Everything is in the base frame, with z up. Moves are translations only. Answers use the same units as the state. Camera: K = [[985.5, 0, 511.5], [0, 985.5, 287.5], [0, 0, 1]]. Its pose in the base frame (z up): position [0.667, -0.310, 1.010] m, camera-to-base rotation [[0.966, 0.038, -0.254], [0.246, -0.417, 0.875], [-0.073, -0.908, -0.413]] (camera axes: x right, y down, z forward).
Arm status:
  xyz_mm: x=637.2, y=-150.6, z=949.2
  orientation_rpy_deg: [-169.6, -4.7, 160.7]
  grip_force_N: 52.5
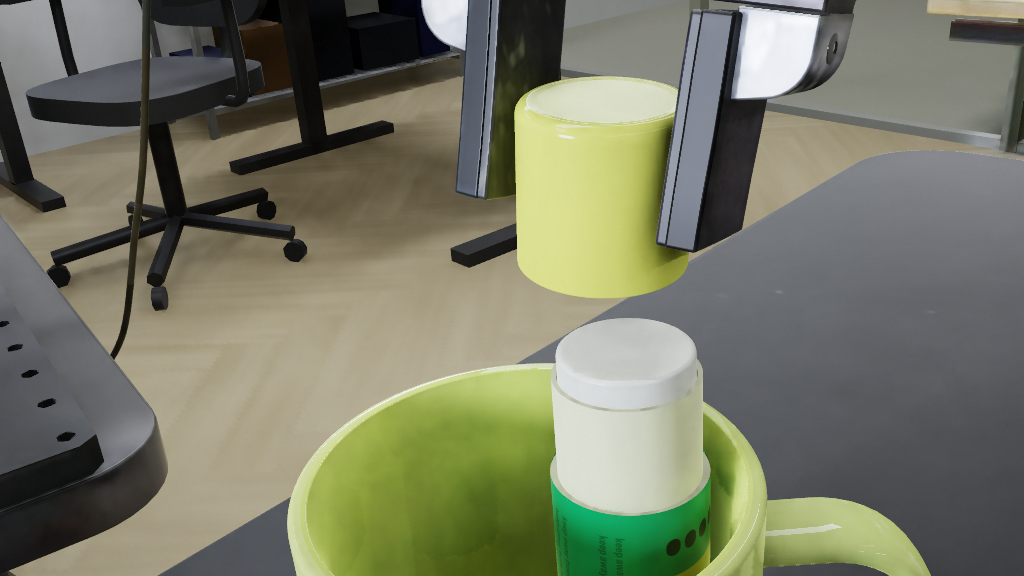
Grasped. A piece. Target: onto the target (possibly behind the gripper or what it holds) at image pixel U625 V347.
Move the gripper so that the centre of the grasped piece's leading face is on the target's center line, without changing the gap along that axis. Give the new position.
x=642.4, y=-159.9, z=949.2

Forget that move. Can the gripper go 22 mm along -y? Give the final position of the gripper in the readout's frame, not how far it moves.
x=637.2, y=-172.6, z=949.2
